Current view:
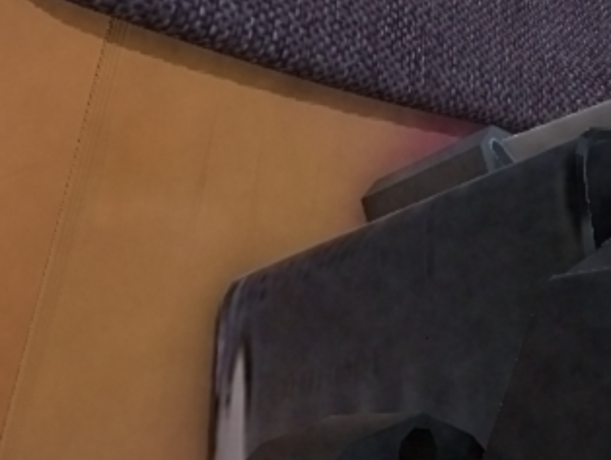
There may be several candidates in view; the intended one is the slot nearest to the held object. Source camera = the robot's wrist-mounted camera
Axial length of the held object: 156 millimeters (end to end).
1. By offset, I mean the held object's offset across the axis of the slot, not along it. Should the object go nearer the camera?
No

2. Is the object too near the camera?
Yes

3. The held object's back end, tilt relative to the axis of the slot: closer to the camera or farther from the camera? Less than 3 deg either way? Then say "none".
closer

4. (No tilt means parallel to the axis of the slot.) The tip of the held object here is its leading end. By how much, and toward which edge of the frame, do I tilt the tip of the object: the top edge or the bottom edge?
3° toward the bottom edge
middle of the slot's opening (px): x=502, y=155
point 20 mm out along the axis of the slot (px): x=553, y=132
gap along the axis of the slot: 4.4 mm
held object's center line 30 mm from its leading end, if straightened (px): x=588, y=116
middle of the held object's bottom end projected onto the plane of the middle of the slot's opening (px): x=498, y=156
